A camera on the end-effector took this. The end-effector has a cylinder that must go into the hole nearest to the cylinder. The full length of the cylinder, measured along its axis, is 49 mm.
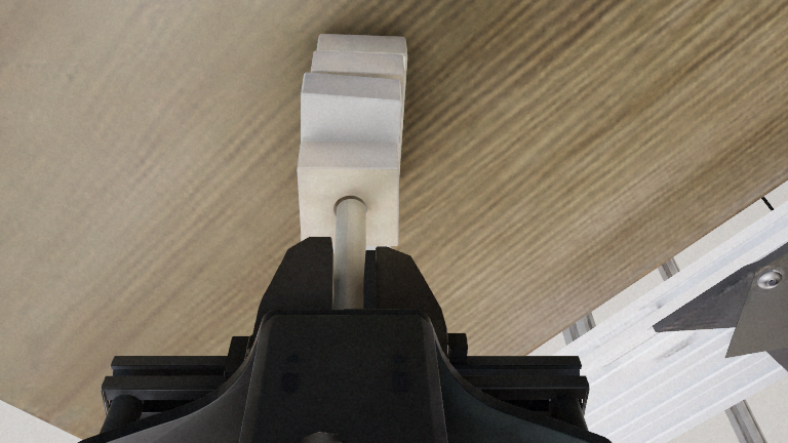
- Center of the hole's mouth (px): (350, 209)
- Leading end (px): (351, 210)
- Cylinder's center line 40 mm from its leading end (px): (349, 302)
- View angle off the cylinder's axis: 36°
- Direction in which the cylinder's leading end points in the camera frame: [-0.03, -0.60, 0.80]
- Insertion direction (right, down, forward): [-0.03, -0.60, 0.80]
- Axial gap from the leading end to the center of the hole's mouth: 2.8 mm
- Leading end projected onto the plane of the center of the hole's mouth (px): (351, 205)
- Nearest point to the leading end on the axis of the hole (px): (350, 215)
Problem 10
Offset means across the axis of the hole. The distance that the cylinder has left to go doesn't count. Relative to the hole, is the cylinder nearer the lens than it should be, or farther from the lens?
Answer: Nearer
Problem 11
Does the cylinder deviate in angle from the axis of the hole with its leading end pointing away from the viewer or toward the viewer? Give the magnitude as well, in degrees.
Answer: 0°
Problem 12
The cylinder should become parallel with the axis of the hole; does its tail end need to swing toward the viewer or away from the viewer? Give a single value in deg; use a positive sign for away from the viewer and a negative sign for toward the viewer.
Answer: 0
